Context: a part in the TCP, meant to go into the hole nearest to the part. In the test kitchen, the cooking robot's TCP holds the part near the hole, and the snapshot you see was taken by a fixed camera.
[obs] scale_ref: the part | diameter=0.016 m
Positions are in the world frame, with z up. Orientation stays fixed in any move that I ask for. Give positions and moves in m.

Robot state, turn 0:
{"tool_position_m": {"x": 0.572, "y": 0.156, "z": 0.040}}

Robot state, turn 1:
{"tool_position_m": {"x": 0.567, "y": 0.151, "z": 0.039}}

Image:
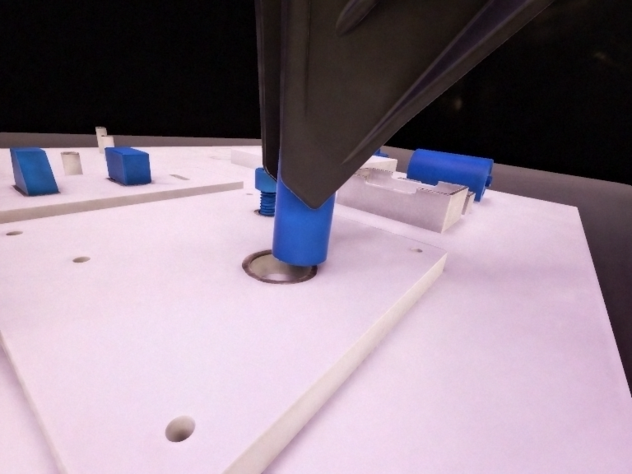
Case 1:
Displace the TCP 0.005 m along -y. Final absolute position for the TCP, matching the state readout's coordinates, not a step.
{"x": 0.567, "y": 0.146, "z": 0.039}
